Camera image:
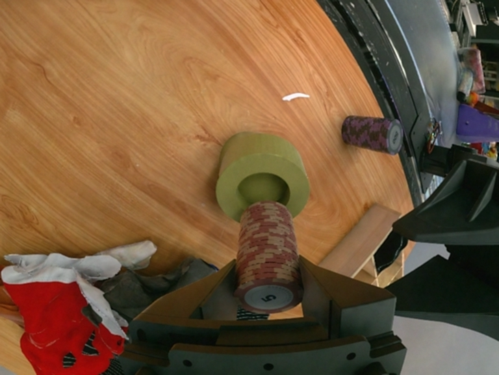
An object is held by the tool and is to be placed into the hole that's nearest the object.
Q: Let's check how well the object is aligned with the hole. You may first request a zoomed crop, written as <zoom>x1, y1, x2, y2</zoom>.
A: <zoom>140, 110, 380, 350</zoom>
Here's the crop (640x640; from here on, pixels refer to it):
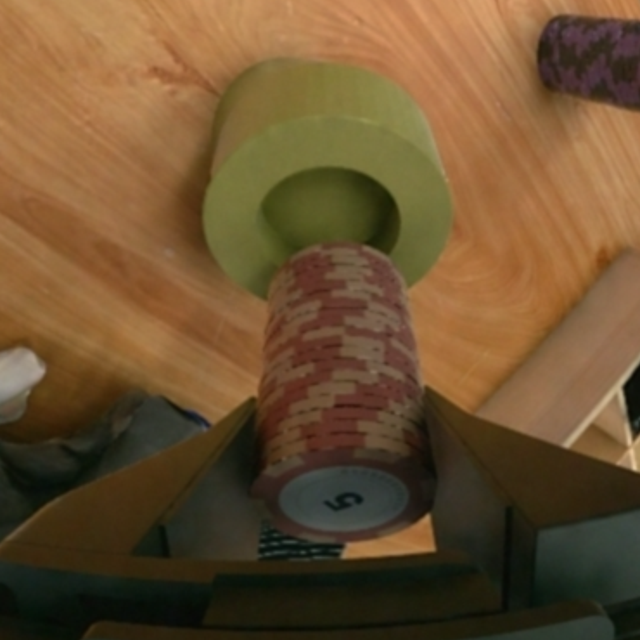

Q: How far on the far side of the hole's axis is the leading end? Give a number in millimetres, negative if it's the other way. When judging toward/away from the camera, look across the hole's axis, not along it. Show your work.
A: Leading end at (338, 298), hole at (328, 228)
Gap along the axis ≈ 10.9 mm
Pushed straight in, it lands at (337, 272)
Its miss has a component of 44.0 px to the far side
Scale that way ≈ 2.62 px/mm
Offset = 44.0 / 2.62 = 16.8 mm
Answer: 16.8

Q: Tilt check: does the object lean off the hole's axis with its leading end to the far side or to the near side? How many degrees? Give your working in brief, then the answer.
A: If it were straight, the object would be seen about 46° from end-on
It's seen about 40° from end-on
Its tail end leans 46 - 40 = 6° to the near side, so its leading end points to the far side
Answer: Far side, 6°

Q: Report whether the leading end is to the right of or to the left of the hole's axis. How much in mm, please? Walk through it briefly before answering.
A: Leading end at (338, 298), hole at (328, 228)
Gap along the axis ≈ 10.9 mm
Pushed straight in, it lands at (337, 272)
Its miss has a component of 7.2 px right
Scale that way ≈ 3.46 px/mm
Offset = 7.2 / 3.46 = 2.1 mm
Answer: Right, 2.1 mm

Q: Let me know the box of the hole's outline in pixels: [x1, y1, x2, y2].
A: [255, 166, 401, 281]

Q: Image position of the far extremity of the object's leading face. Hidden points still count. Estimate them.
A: (339, 347)

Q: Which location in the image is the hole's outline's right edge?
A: (401, 225)

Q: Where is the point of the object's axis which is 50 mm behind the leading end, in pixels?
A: (342, 440)

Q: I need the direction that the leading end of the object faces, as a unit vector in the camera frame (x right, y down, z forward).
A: [0.04, -0.52, 0.86]

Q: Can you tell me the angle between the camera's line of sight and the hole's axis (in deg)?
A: 39°

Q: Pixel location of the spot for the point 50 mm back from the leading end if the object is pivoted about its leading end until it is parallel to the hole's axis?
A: (343, 452)
